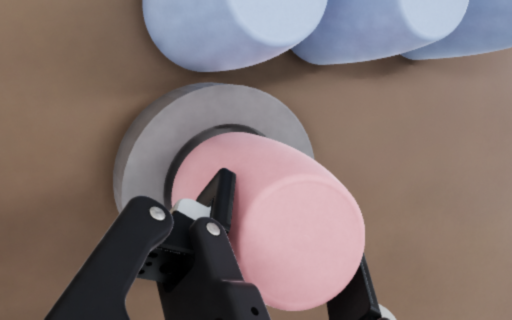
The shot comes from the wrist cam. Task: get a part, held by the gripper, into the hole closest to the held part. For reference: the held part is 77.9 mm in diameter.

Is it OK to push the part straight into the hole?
Not yet. Swing the part's tail end 9 deg to the right and 7 deg toward the bottom of the picture, pivoting on its leading end. Then slide it straight in.
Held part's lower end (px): (236, 196)
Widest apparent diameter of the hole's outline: 132 px
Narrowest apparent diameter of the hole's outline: 117 px
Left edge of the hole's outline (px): (163, 197)
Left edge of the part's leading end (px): (171, 203)
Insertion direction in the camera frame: [-0.43, -0.19, 0.88]
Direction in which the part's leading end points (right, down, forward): [-0.29, -0.09, 0.95]
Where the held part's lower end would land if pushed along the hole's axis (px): (227, 190)
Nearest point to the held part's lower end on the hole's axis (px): (237, 195)
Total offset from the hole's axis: 0.9 mm
